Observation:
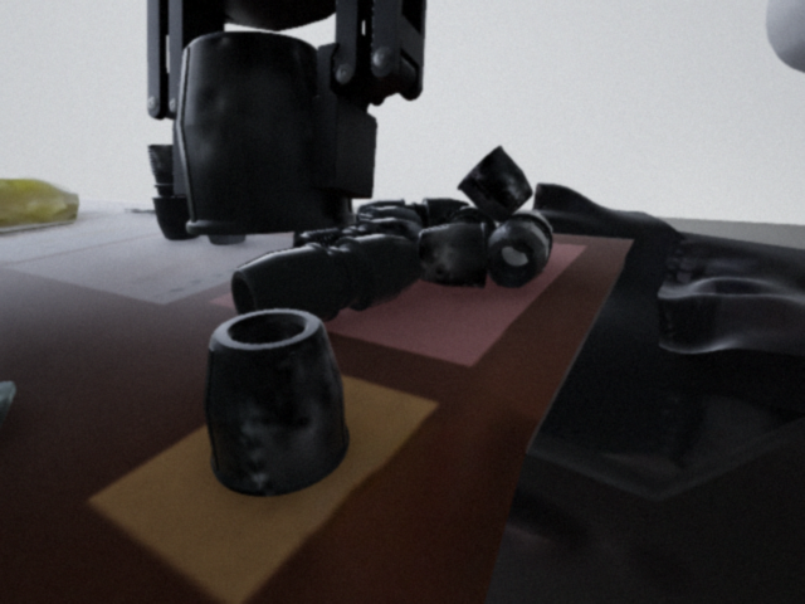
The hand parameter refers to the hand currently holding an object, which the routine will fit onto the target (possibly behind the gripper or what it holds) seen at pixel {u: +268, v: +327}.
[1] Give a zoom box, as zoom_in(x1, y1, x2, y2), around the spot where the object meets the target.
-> zoom_in(0, 0, 440, 440)
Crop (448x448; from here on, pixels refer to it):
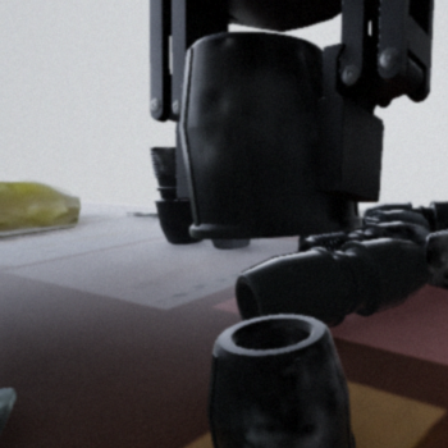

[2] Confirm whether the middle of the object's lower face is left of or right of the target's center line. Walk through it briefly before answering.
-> Bottom at (280, 230), target at (273, 332)
Gap along the axis ≈ 31.7 mm
Pushed straight on, it lands at (291, 332)
Its miss has a component of 18.3 px right
Scale that way ≈ 3.35 px/mm
Offset = 18.3 / 3.35 = 5.5 mm
=> right

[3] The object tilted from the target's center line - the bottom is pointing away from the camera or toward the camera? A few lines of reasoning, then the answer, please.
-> If it were straight, the object would be seen about 80° from end-on
It's seen about 86° from end-on
Its tail end leans 86 - 80 = 6° away from the camera, so its bottom points toward the camera
=> toward
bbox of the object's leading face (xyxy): [190, 223, 361, 240]
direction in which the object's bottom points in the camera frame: [0.04, 0.97, 0.25]
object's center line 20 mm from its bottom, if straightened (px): (272, 157)
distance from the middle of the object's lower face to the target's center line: 5.7 mm
